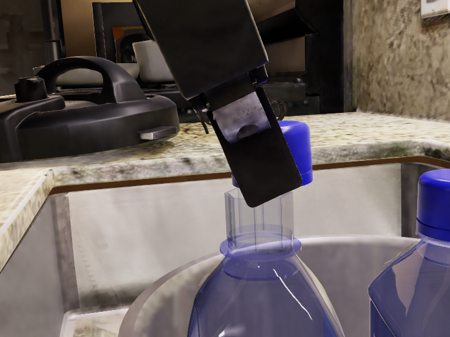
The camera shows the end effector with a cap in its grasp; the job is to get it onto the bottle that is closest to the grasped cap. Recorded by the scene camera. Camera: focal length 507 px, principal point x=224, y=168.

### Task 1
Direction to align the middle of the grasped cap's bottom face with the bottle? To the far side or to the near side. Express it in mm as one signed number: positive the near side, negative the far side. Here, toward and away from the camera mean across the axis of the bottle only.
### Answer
6.1

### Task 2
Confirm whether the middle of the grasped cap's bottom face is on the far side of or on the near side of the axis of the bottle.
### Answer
Far side

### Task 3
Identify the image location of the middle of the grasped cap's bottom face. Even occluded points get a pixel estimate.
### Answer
x=272, y=181

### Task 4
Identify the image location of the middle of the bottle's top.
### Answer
x=258, y=192

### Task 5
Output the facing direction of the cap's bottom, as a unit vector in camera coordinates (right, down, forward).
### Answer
[0.07, 0.98, 0.18]

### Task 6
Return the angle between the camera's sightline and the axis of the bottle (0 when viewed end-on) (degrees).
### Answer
77

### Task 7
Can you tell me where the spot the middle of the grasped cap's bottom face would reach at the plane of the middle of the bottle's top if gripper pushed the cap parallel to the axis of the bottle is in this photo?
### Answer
x=272, y=188

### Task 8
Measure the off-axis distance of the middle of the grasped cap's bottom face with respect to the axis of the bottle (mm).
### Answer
8.2
